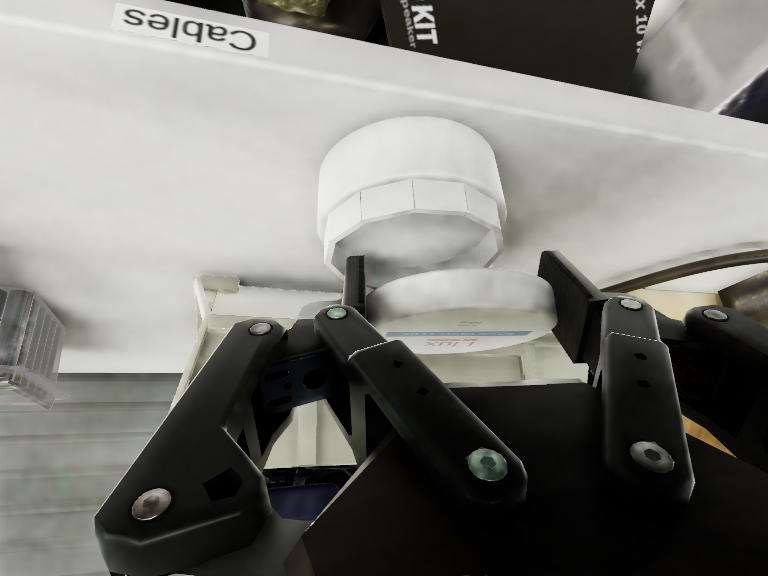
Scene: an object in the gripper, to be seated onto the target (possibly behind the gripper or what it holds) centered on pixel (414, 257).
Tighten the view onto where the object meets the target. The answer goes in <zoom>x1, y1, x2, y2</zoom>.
<zoom>190, 0, 630, 440</zoom>
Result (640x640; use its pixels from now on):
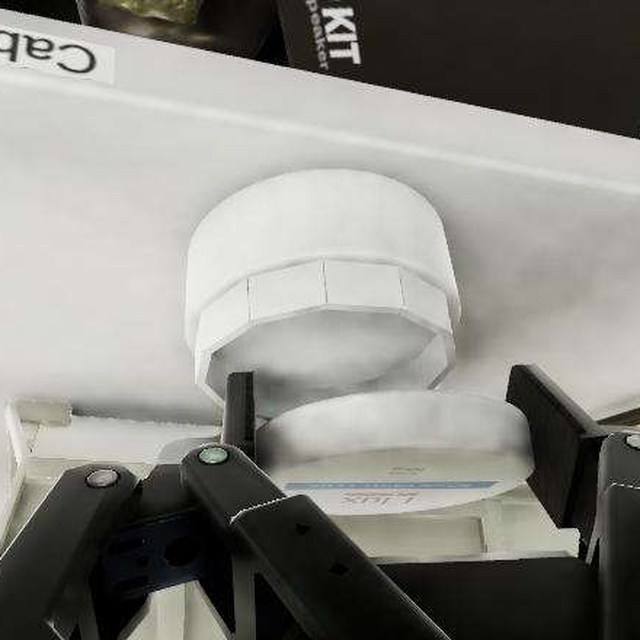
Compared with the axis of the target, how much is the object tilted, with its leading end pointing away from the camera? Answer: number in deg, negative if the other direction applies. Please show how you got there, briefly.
If it were straight, the object would be seen about 70° from end-on
It's seen about 73° from end-on
Its tail end leans 73 - 70 = 3° further from the camera, so its leading end points nearer to the camera
Answer: -3
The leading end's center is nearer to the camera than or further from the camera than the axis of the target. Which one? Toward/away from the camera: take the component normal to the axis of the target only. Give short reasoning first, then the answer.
Leading end at (384, 436), target at (326, 374)
Gap along the axis ≈ 9.6 mm
Pushed straight on, it lands at (380, 399)
Its miss has a component of 31.2 px further from the camera
Scale that way ≈ 1.8 px/mm
Offset = 31.2 / 1.8 = 17.3 mm
Answer: further
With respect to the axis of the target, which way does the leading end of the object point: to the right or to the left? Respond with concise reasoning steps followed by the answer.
Leading end at (384, 436)
10 mm back along its center line: (388, 477)
If it were straight, that would be at (389, 477)
The difference has a component of 1.2 px to the left
At about 4.37 px/mm, that's 1.2 / 4.37 = 0.3 mm
Its tail end leans asin(0.3 / 10) = 2° that way, so its leading end points to the right
Answer: right
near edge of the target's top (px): (313, 305)
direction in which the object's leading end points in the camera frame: [-0.04, -0.94, 0.33]
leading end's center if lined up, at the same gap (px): (329, 414)
